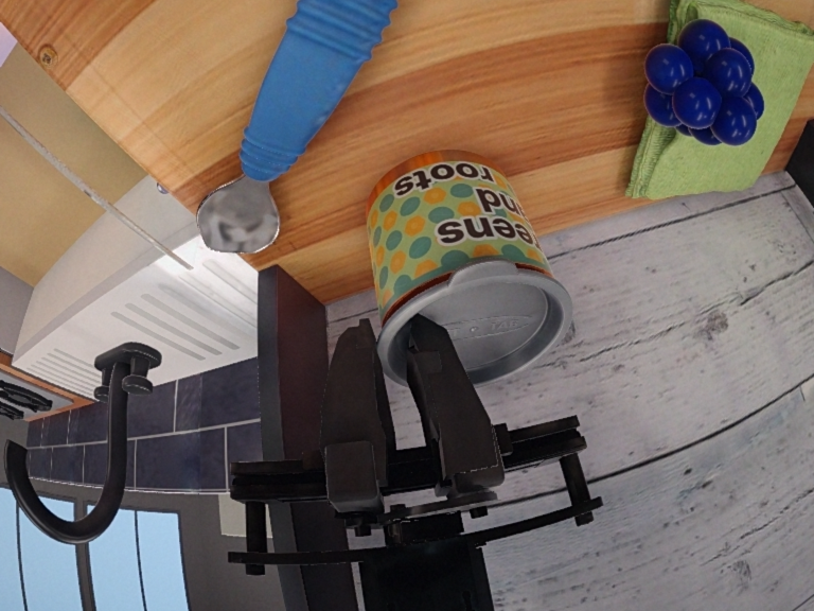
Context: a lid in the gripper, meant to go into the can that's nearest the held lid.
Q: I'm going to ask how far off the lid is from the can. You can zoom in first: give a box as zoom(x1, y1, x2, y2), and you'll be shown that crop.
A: zoom(280, 100, 590, 410)
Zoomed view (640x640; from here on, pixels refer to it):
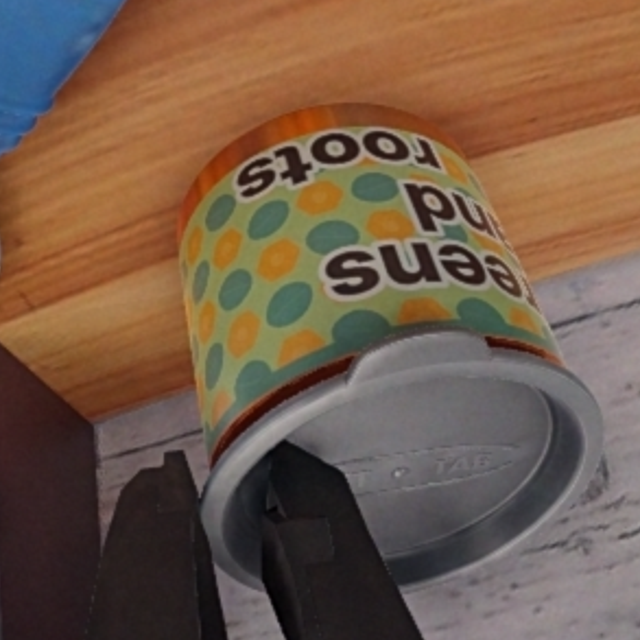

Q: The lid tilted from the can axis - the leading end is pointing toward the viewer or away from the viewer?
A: away

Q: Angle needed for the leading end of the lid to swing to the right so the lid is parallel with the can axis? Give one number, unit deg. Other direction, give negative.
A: 2.2

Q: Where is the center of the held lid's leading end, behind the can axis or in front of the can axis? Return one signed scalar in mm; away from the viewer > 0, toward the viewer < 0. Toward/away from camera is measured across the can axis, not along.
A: -3.8

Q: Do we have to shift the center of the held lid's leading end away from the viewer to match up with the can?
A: yes
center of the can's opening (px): [396, 448]
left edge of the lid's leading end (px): [240, 517]
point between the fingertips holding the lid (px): [230, 496]
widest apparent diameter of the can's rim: 361 px
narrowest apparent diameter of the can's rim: 158 px
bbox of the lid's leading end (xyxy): [232, 352, 555, 557]
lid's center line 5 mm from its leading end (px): [407, 496]
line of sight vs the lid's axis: 57.0 deg
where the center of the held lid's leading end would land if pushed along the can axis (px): [391, 440]
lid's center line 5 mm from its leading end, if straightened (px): [406, 499]
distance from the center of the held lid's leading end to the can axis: 3.8 mm
